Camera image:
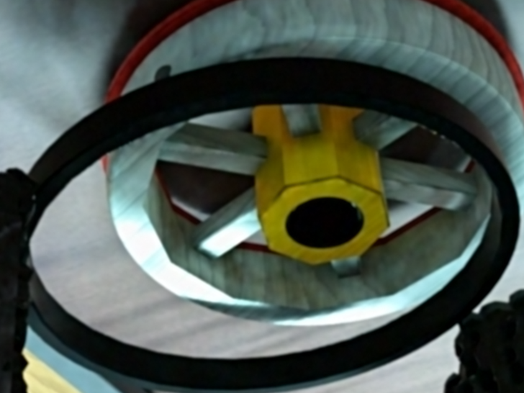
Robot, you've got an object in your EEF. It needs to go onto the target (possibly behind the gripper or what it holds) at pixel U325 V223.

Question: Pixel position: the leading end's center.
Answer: [265, 237]
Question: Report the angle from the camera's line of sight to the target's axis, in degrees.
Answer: 50
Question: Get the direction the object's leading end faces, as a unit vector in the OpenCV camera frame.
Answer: [-0.12, -0.71, 0.69]
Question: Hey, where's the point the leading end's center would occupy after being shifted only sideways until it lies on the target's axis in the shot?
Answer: [327, 244]
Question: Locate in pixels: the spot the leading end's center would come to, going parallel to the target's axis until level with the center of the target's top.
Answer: [264, 217]
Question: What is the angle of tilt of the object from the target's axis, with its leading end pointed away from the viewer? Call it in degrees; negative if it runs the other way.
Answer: -4
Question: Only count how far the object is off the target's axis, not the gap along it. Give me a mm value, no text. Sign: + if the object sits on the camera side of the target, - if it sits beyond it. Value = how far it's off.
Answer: 3
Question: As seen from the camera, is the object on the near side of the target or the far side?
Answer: near
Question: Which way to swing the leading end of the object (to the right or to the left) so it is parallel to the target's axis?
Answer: right
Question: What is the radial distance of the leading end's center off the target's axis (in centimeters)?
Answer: 0.9
